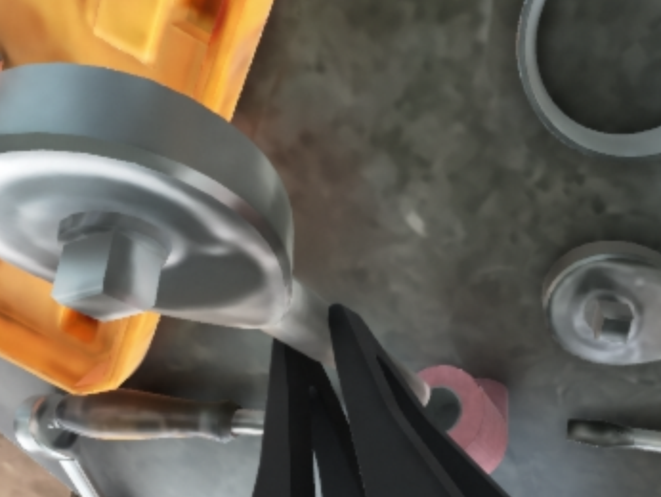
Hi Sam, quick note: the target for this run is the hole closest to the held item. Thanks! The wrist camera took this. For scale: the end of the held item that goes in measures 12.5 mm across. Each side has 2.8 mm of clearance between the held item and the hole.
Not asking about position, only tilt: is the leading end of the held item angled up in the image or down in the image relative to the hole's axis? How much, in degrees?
up, 6.5°
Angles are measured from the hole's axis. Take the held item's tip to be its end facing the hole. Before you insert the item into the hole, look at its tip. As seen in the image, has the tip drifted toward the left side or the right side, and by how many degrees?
The left side, 1.8 degrees
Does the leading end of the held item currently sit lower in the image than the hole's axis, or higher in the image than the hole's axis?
higher
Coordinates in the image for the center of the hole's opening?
[437, 410]
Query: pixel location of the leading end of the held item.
[415, 395]
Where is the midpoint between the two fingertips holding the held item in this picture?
[316, 321]
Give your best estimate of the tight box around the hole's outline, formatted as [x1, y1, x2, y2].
[415, 387, 459, 433]
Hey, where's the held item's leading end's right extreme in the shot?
[431, 392]
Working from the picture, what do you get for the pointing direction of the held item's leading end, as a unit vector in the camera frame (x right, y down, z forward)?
[0.33, 0.41, 0.85]
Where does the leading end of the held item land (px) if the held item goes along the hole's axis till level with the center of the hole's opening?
[428, 407]
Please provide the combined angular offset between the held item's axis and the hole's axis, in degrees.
6.8°
